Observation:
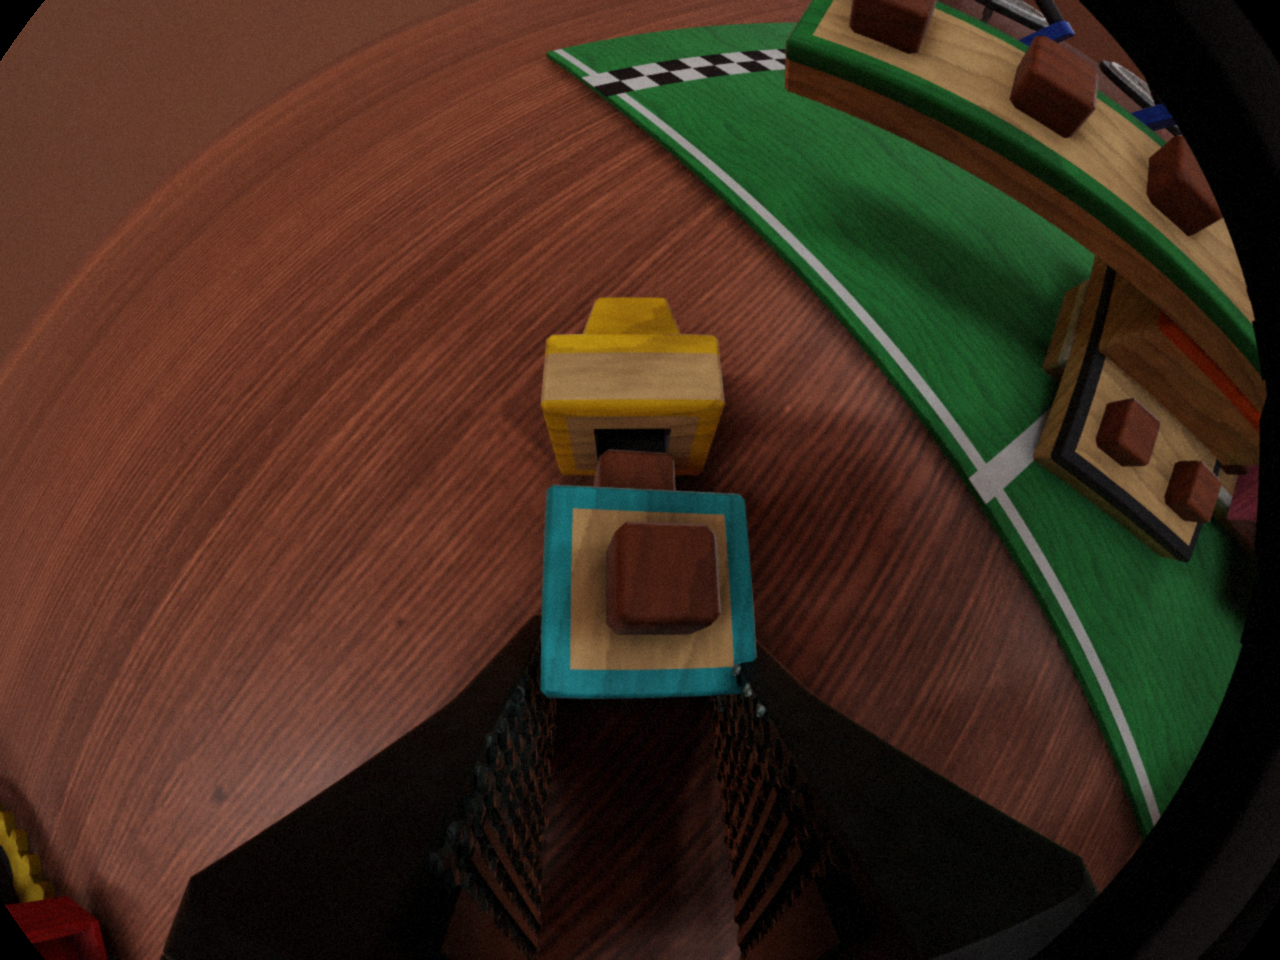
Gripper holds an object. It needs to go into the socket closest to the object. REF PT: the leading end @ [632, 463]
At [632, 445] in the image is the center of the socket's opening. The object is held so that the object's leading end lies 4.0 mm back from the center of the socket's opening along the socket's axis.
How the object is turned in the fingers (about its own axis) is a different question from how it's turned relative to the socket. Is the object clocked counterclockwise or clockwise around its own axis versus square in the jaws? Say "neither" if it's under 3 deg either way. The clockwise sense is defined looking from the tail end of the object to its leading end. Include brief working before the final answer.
Across its leading end, its midline runs from [596, 461] to [667, 465]
Square in the fingers, that would run from [596, 463] to [668, 462]
So it's rolled about 9° clockwise
Final answer: clockwise

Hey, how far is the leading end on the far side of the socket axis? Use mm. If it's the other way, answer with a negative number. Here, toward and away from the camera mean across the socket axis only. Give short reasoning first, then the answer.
Leading end at [632, 463], socket at [632, 445]
Gap along the axis ≈ 4.0 mm
Pushed straight in, it lands at [632, 444]
Its miss has a component of 1.8 px closer to the camera
Scale that way ≈ 2.28 px/mm
Offset = 1.8 / 2.28 = 0.8 mm
Final answer: -0.8

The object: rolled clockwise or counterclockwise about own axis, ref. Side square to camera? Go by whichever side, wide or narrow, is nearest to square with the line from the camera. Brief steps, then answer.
Across its leading end, its midline runs from [596, 461] to [667, 465]
Square to the camera, that would run from [596, 463] to [668, 462]
So it's rolled about 10° clockwise
Final answer: clockwise

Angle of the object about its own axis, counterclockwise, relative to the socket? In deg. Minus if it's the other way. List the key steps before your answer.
Across its leading end, its midline runs from [596, 461] to [667, 465]
Matched to the socket, that would run from [596, 463] to [668, 462]
So it's rolled about 9° clockwise
Final answer: -9
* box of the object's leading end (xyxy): [593, 445, 675, 478]
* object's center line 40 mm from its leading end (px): [635, 681]
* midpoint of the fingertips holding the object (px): [630, 641]
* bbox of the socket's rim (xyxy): [593, 428, 671, 461]
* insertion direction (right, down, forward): [-0.01, -0.93, 0.38]
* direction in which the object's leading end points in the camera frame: [-0.02, -0.92, 0.39]
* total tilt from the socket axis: 1 deg
